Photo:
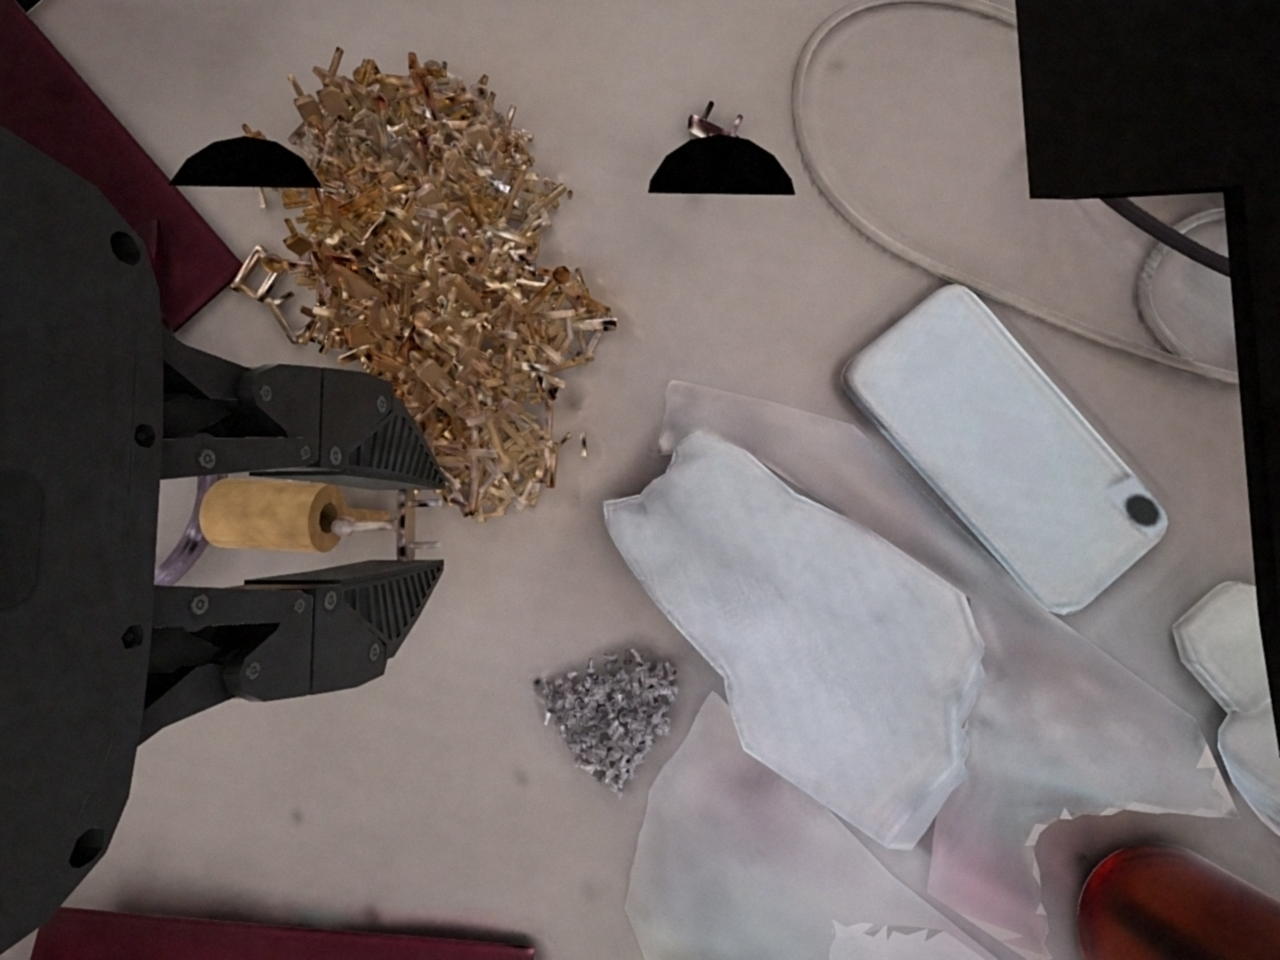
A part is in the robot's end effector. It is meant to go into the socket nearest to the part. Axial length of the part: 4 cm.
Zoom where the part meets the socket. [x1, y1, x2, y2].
[290, 460, 430, 600]
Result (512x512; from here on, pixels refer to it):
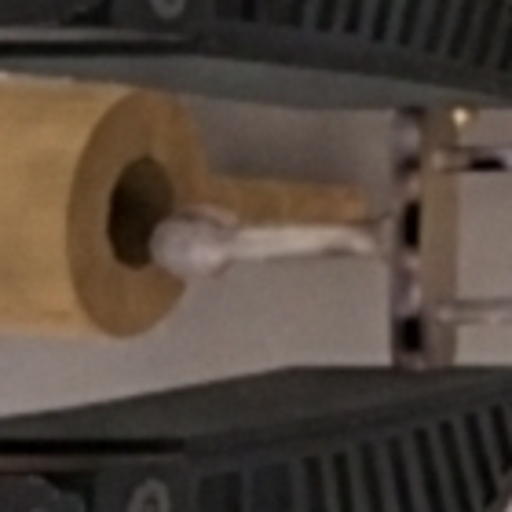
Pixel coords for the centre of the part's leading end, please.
x=163, y=244
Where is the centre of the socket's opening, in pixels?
x=141, y=212
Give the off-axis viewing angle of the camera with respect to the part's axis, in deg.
57
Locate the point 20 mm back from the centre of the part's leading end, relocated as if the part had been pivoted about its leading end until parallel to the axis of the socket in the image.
x=362, y=255
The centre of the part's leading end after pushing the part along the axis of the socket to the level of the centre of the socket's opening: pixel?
x=140, y=243
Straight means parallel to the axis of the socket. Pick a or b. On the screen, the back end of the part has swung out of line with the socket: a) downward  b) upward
b
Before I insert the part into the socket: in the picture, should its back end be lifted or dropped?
Dropped
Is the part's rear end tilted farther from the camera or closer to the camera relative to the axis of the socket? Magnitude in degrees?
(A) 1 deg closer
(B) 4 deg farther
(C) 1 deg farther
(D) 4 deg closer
D
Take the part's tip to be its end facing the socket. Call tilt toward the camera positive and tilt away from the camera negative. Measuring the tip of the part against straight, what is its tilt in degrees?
-4°
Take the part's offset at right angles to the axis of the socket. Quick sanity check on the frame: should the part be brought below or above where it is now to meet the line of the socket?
Above
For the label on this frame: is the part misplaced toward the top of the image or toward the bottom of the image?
Bottom
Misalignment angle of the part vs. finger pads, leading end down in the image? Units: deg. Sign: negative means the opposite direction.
1
